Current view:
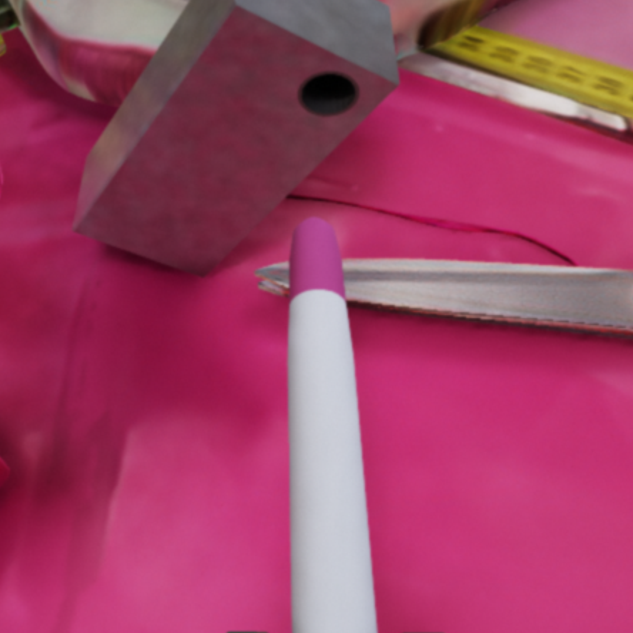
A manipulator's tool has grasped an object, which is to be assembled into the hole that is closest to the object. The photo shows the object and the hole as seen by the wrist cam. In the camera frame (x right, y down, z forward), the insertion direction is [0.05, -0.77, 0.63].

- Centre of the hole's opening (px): x=328, y=94
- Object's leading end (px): x=313, y=225
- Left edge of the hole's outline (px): x=301, y=96
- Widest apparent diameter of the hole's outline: 54 px
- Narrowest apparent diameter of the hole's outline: 39 px
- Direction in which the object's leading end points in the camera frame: [0.05, -0.70, 0.72]
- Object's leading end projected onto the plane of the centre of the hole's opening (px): x=308, y=88
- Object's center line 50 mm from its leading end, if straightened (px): x=324, y=544
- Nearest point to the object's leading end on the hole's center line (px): x=336, y=231
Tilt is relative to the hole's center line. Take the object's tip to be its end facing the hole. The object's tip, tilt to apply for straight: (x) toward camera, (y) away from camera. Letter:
x
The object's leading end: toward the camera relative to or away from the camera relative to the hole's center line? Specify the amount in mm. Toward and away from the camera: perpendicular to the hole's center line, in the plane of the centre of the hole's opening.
Toward, 2 mm
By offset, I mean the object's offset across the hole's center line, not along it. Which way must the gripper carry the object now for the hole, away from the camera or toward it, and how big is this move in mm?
Away from the camera, 2 mm.
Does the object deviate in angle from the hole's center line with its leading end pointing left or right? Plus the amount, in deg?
Left, 0.8°
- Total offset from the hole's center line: 4 mm
